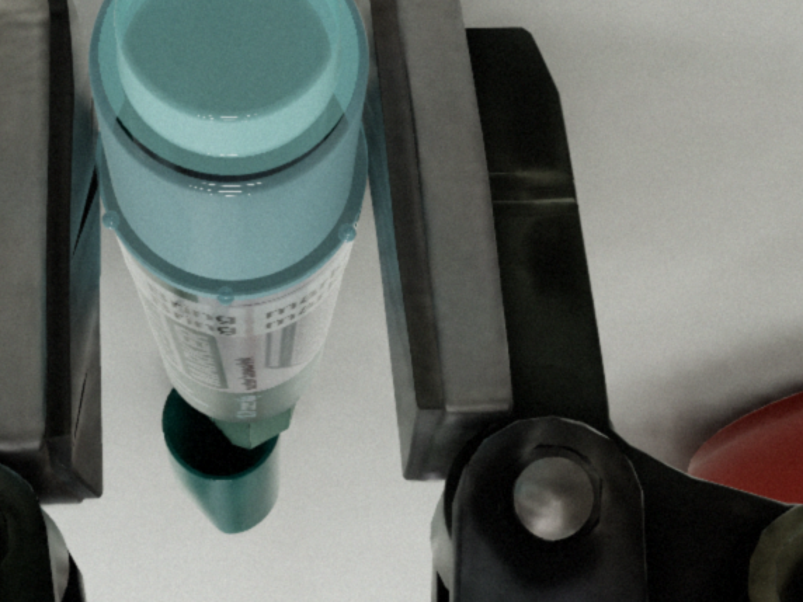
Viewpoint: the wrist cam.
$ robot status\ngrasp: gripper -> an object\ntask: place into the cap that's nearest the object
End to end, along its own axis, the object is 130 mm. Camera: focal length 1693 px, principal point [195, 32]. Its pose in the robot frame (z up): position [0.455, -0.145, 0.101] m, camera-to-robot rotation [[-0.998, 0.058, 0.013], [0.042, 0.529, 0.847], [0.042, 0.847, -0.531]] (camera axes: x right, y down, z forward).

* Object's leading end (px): [244, 391]
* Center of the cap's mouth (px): [221, 420]
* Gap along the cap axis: 20.3 mm
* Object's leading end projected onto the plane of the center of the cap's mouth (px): [246, 439]
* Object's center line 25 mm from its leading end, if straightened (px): [240, 323]
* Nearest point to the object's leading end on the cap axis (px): [217, 371]
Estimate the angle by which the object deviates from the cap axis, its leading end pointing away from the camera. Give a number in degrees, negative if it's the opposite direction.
9
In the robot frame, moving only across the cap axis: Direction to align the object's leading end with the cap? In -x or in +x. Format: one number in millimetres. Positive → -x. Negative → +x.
-3.5
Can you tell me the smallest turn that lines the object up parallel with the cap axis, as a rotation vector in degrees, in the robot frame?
[9, 0, 0]
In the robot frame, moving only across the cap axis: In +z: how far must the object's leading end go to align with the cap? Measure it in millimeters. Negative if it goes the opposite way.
-3.1
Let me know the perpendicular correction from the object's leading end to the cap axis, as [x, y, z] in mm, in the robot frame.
[3.5, 0.0, -3.1]
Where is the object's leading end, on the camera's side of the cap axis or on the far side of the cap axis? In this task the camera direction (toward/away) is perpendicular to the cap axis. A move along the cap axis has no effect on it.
Camera's side
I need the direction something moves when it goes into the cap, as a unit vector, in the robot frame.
[0.00, 1.00, 0.00]
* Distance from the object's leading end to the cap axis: 4.7 mm
